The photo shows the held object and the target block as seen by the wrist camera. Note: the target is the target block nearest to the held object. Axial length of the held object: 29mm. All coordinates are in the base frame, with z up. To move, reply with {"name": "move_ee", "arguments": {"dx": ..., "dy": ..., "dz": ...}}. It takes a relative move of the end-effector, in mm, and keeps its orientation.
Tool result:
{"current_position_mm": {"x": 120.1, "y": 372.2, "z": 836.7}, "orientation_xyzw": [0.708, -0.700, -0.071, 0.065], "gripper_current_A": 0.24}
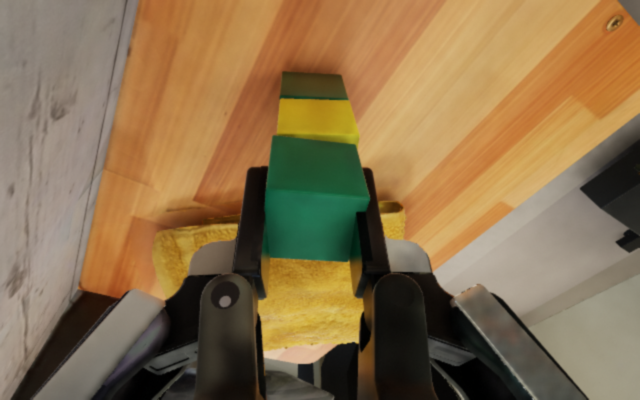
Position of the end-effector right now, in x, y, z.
{"x": 120.1, "y": 372.2, "z": 836.7}

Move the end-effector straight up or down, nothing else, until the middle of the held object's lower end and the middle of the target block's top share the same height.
{"name": "move_ee", "arguments": {"dx": 0.0, "dy": 0.0, "dz": -2.7}}

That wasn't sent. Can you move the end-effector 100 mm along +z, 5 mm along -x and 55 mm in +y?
{"name": "move_ee", "arguments": {"dx": -5.0, "dy": 55.0, "dz": 100.0}}
